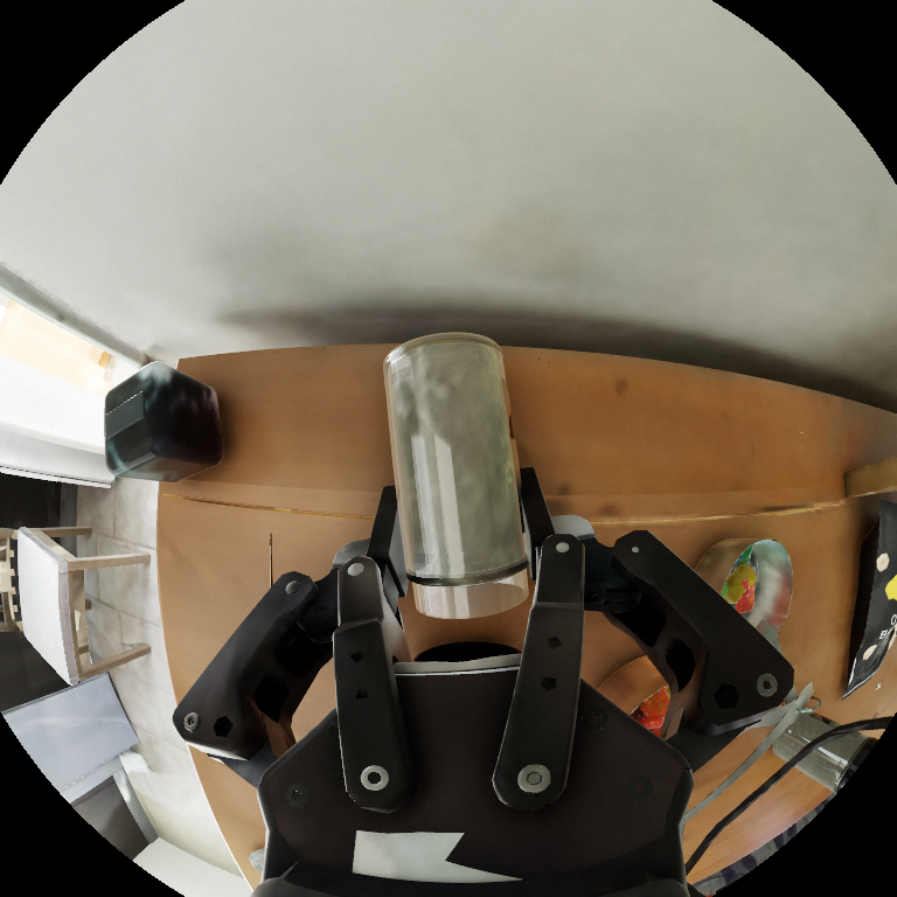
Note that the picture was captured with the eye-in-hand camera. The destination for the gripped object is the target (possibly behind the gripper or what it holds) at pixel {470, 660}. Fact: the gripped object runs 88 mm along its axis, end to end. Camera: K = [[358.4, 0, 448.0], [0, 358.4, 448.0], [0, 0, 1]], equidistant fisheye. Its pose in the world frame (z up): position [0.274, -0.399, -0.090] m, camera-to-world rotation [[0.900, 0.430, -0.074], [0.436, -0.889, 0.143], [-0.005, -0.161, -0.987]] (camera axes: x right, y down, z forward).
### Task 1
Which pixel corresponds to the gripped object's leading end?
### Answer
[472, 598]
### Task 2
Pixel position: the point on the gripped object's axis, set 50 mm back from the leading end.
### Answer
[454, 458]
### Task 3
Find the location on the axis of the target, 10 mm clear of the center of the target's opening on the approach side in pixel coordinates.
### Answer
[470, 637]
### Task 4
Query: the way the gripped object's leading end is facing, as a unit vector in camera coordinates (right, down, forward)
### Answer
[0.12, 0.99, -0.11]
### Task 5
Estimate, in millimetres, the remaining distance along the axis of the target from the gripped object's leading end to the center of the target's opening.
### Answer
27.8 mm
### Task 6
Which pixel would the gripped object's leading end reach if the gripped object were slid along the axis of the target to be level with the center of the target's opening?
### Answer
[473, 667]
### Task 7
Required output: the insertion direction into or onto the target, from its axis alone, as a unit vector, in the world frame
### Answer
[0.46, -0.89, 0.01]
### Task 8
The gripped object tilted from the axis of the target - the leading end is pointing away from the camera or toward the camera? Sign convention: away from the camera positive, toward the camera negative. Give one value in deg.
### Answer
3
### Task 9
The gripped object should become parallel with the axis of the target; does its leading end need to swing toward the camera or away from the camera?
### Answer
Toward
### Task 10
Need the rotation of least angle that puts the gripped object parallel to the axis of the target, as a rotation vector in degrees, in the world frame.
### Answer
[-3, -1, -6]
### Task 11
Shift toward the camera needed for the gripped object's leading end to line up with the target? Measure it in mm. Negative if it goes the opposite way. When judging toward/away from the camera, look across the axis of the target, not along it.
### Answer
-6.7
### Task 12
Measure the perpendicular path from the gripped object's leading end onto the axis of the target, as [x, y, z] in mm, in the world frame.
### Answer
[-0.5, -0.3, -6.7]
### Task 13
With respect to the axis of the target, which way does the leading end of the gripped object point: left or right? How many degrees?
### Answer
Right, 5°
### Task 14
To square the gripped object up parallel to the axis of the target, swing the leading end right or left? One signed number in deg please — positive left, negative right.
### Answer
5
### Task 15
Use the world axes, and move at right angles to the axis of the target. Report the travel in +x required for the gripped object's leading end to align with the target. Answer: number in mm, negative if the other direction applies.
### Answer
-0.5
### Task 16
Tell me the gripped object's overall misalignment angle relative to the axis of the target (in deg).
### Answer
6°
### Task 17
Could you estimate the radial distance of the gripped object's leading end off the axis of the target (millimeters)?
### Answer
6.8 mm
